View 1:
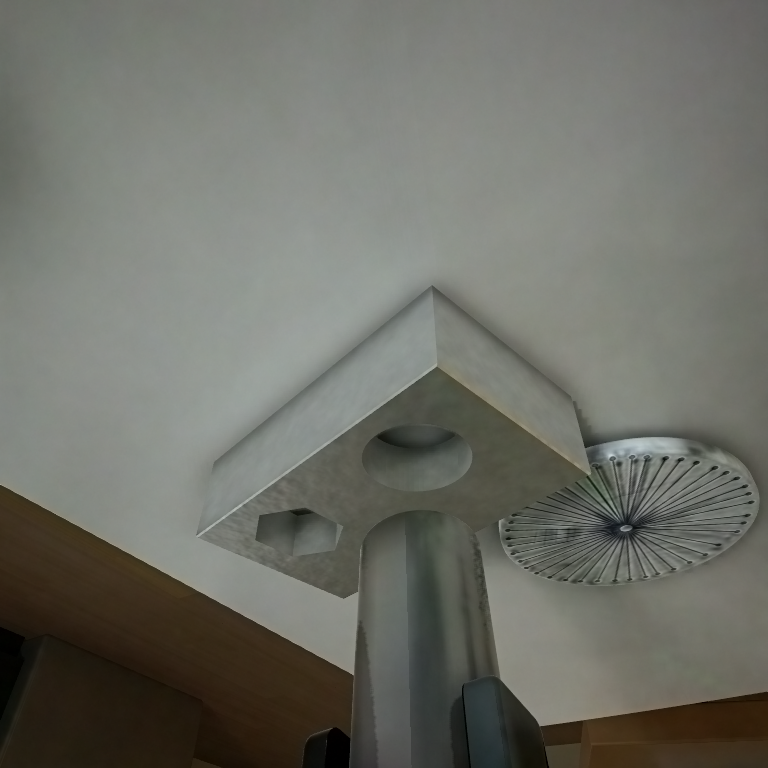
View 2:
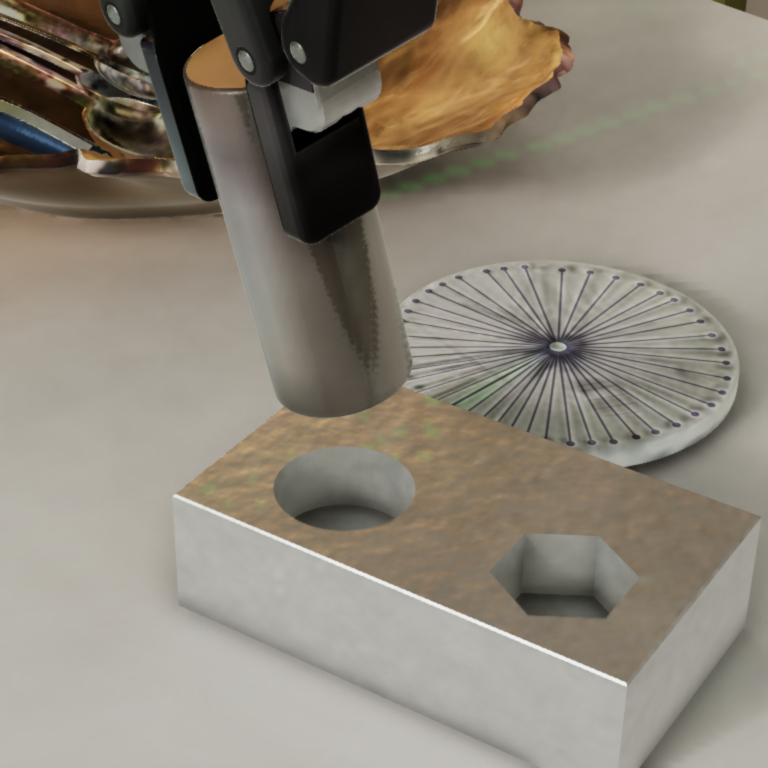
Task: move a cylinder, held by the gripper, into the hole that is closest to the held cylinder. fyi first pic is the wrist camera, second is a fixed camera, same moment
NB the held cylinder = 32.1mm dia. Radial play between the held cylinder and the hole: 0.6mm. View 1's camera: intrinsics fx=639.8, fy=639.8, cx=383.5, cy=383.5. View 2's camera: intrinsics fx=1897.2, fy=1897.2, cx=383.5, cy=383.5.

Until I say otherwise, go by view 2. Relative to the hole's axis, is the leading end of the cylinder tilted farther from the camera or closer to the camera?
farther
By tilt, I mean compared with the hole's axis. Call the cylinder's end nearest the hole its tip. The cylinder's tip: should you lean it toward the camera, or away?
toward
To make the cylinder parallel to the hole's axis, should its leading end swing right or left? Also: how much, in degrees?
left, 12.3°
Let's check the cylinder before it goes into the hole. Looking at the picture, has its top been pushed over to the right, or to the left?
Left
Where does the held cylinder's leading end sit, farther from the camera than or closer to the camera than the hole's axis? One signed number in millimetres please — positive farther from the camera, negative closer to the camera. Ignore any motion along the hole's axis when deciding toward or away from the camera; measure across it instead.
0.0
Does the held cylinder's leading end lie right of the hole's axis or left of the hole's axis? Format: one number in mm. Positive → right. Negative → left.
-0.3
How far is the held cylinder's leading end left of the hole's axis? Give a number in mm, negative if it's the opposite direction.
0.3
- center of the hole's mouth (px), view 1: (416, 459)
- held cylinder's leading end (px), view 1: (420, 551)
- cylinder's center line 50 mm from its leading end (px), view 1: (429, 741)
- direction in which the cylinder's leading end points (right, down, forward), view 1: [0.01, -0.55, 0.84]
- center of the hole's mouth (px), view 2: (344, 487)
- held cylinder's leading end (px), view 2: (343, 375)
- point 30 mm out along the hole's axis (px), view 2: (344, 380)
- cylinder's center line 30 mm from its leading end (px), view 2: (314, 265)
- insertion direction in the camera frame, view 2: [-0.01, 0.84, 0.55]
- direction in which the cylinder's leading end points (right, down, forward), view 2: [0.20, 0.80, 0.57]
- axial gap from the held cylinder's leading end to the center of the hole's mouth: 31.3 mm
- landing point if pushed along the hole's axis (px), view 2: (343, 487)
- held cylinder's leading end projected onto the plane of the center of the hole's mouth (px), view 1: (417, 458)
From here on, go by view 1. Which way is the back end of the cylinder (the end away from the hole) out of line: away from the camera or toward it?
Toward it
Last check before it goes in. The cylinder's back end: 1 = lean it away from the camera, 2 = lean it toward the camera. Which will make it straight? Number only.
1
